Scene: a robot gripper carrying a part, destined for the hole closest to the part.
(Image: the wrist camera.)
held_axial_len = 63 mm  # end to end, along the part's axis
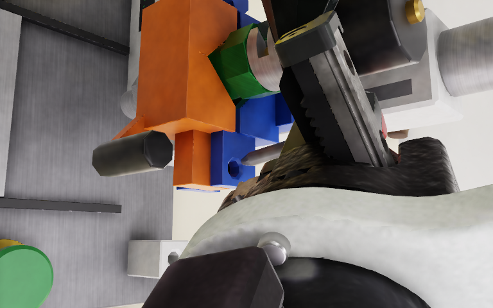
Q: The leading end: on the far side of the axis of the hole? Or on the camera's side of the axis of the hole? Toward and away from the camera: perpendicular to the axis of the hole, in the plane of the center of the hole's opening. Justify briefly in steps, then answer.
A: Leading end at (242, 162), hole at (235, 168)
Gap along the axis ≈ 2.3 mm
Pushed straight in, it lands at (238, 162)
Its miss has a component of 3.6 px away from the camera
Scale that way ≈ 1.5 px/mm
Offset = 3.6 / 1.5 = 2.4 mm
=> Far side
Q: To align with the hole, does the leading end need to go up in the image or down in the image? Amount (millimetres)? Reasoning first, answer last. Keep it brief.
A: Leading end at (242, 162), hole at (235, 168)
Gap along the axis ≈ 2.3 mm
Pushed straight in, it lands at (238, 162)
Its miss has a component of 5.2 px up in the image
Scale that way ≈ 2.23 px/mm
Offset = 5.2 / 2.23 = 2.3 mm
=> Down, 2.3 mm
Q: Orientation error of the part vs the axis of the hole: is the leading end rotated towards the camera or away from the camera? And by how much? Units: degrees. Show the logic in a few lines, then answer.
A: If it were straight, the part would be seen about 49° from end-on
It's seen about 63° from end-on
Its rear end leans 63 - 49 = 14° away from the camera, so its leading end points towards the camera
=> Towards, 14°
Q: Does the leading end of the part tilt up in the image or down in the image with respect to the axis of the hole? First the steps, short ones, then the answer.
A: Leading end at (242, 162)
10 mm back along its center line: (261, 156)
If it were straight, that would be at (259, 159)
The difference has a component of 3.3 px up in the image
At about 2.3 px/mm, that's 3.3 / 2.3 = 1.4 mm
Its rear end leans asin(1.4 / 10) = 8° that way, so its leading end points down in the image
=> Down
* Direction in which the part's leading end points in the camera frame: [-0.86, 0.28, 0.44]
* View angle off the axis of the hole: 48°
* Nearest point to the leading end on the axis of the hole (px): (239, 167)
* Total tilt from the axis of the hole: 16°
